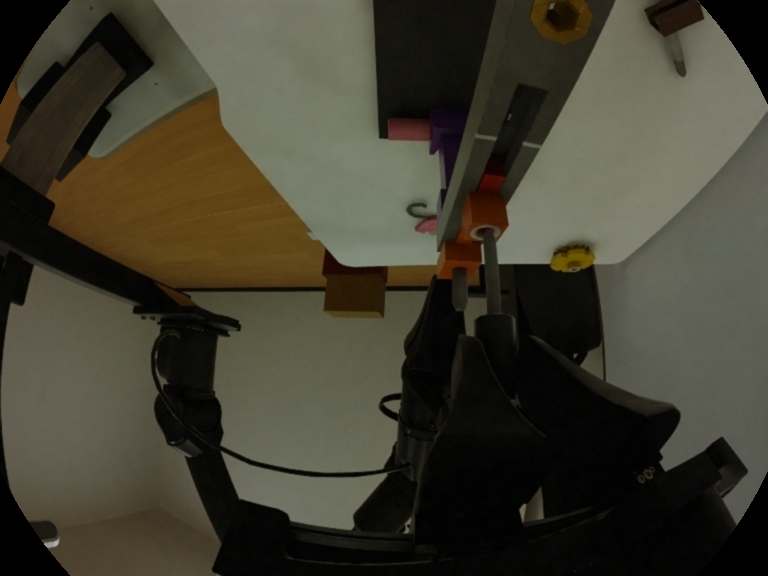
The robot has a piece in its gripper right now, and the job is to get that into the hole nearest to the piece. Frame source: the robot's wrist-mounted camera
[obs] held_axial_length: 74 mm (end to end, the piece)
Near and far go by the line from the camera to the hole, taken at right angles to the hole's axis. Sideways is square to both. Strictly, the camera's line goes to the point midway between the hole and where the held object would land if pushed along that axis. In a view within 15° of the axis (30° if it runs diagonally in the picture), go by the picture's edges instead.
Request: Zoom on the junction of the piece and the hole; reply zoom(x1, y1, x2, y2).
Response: zoom(420, 180, 540, 300)
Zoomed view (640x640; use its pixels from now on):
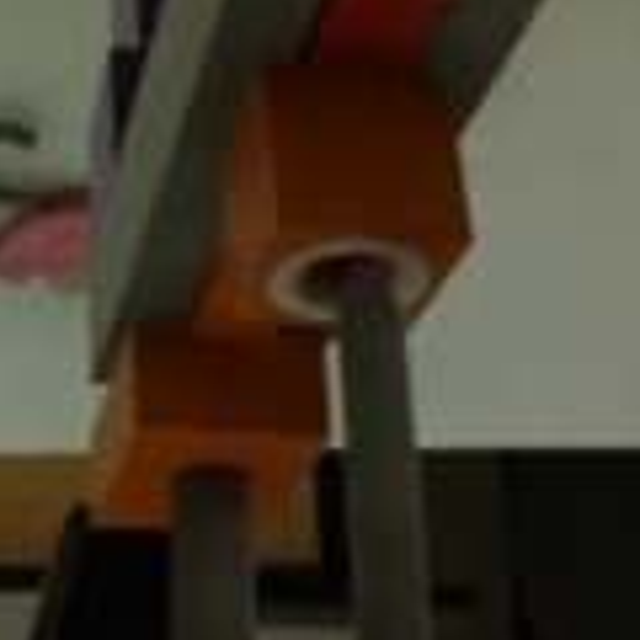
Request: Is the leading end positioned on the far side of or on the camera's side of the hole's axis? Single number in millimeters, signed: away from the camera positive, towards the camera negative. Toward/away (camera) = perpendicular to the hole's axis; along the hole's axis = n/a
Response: -6.8
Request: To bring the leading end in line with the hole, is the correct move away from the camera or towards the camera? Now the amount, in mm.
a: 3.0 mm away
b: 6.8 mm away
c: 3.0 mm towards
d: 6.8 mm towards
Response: b
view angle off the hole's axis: 62°
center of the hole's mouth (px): [349, 282]
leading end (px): [364, 265]
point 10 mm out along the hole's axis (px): [359, 383]
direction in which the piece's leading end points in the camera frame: [0.05, -0.96, 0.29]
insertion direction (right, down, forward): [0.05, -0.95, 0.30]
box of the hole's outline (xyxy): [294, 255, 405, 308]
